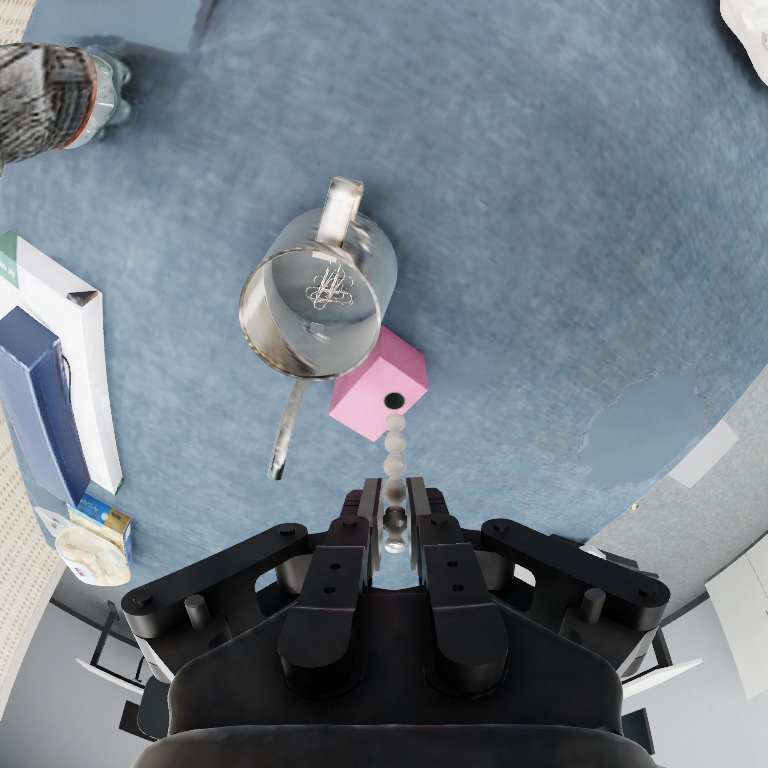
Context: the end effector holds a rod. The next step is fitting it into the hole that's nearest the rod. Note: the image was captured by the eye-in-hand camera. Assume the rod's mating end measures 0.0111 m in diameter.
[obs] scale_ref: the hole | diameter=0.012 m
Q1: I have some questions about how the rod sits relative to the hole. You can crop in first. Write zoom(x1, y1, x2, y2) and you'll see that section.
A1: zoom(340, 360, 460, 480)
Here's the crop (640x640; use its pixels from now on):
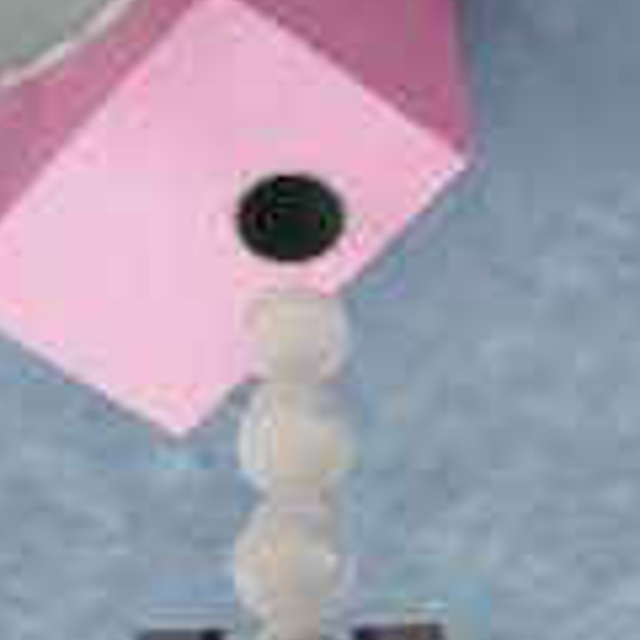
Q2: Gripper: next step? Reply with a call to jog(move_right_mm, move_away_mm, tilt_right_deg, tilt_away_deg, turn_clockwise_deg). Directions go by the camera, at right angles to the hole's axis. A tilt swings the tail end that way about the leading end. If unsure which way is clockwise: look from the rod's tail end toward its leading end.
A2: jog(-0.5, 2.8, 0, -1, 0)
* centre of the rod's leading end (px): (294, 320)
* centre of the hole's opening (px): (290, 219)
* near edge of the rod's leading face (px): (294, 278)
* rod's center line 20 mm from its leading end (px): (294, 457)
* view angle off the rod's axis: 40 degrees
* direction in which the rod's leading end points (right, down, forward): [0.02, -0.57, 0.82]
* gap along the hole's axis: 21.3 mm
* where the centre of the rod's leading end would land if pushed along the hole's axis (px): (294, 198)
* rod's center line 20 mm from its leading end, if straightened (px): (293, 454)
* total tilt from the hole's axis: 1 degree
